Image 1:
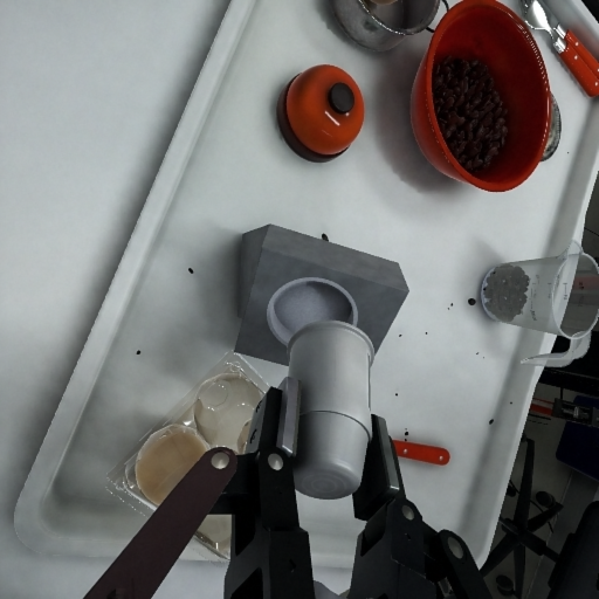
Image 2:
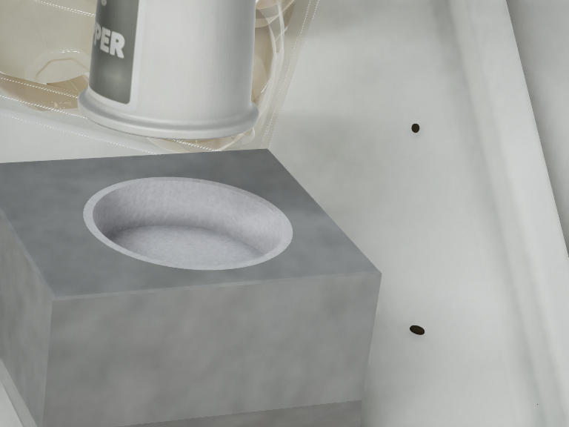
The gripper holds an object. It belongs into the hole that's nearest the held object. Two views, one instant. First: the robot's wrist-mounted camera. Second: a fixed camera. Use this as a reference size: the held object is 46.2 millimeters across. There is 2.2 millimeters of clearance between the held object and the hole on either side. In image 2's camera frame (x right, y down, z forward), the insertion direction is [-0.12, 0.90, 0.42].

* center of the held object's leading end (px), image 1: (330, 352)
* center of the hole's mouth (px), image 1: (311, 317)
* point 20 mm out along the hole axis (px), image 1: (310, 337)
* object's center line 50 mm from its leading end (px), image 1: (325, 435)
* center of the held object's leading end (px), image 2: (168, 114)
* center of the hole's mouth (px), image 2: (188, 221)
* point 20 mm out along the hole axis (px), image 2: (196, 152)
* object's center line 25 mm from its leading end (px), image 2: (175, 18)
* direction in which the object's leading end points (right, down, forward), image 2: [-0.09, 0.94, 0.33]
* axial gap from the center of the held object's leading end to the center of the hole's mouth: 0.033 m
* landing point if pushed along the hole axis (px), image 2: (156, 229)
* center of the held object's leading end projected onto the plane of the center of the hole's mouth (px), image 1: (329, 317)

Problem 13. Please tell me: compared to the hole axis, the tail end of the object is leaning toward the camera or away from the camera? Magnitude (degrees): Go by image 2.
away, 6°

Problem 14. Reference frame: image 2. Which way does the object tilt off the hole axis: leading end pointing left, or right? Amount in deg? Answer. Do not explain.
right, 1°

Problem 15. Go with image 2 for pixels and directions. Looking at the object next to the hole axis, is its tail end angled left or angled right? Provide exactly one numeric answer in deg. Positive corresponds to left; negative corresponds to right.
+1

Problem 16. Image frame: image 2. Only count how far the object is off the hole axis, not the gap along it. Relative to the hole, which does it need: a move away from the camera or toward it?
away

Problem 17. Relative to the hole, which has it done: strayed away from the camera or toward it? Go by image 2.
toward
